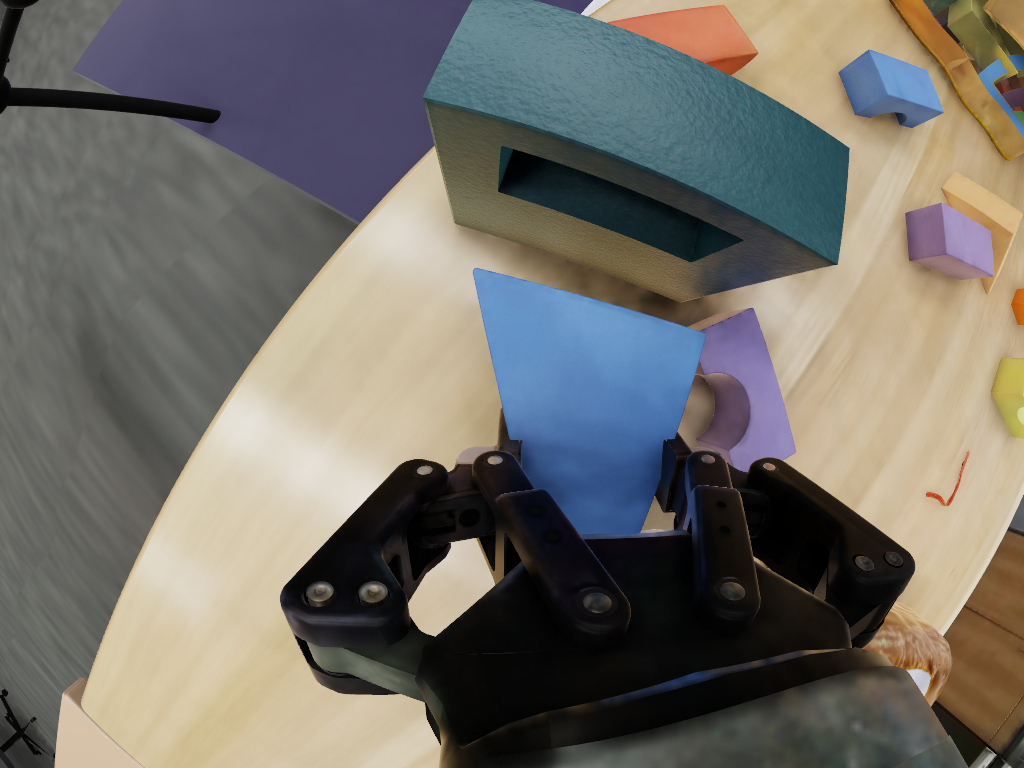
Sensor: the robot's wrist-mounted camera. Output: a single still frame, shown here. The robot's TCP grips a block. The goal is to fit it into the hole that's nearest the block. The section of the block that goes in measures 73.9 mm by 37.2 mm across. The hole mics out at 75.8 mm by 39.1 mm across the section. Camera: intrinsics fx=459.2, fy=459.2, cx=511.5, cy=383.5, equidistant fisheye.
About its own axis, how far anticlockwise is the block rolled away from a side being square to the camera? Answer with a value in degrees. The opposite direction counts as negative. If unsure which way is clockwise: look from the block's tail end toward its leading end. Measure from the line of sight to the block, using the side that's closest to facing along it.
-10
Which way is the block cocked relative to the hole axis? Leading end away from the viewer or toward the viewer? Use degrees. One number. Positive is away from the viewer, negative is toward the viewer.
-8
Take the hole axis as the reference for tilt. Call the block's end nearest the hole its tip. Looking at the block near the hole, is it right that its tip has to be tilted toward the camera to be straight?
No
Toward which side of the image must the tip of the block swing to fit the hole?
Right
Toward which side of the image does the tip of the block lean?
Left
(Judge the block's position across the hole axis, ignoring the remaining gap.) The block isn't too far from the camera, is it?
Yes, it is.
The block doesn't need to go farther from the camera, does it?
No, it doesn't.
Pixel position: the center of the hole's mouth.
(612, 209)
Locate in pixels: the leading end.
(585, 298)
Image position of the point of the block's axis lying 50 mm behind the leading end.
(546, 440)
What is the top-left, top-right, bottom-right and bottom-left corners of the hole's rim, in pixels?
(500, 144), (744, 240), (691, 262), (497, 191)
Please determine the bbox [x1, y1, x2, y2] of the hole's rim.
[497, 144, 744, 262]
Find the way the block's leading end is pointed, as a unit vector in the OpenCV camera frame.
[0.25, -0.95, -0.18]
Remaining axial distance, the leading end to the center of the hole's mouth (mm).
28.9 mm
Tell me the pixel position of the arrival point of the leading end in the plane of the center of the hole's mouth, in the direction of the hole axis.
(609, 220)
